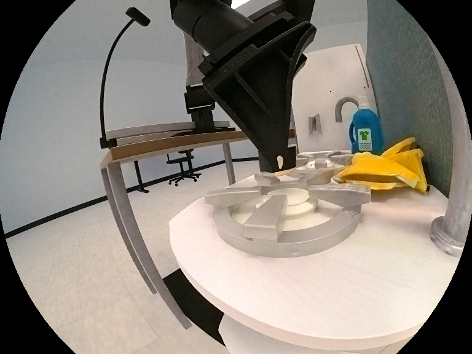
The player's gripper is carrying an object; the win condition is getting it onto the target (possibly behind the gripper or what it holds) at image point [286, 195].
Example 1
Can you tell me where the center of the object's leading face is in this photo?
[277, 173]

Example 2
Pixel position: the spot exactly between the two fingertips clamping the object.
[280, 163]

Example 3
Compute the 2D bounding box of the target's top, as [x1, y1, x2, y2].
[262, 187, 310, 205]

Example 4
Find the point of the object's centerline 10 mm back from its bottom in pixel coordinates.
[276, 161]

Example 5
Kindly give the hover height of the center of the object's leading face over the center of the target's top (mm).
19.0 mm

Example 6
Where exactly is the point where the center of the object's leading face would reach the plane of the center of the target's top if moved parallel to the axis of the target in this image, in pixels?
[279, 193]

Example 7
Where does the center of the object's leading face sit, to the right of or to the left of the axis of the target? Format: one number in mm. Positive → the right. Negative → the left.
-5.7

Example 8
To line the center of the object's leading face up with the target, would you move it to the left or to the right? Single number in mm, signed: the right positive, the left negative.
5.7

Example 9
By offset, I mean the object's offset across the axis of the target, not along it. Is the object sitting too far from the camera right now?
Yes

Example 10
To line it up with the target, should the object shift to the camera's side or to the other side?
the camera's side

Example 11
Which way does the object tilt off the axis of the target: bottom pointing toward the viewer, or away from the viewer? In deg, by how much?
toward, 1.0°
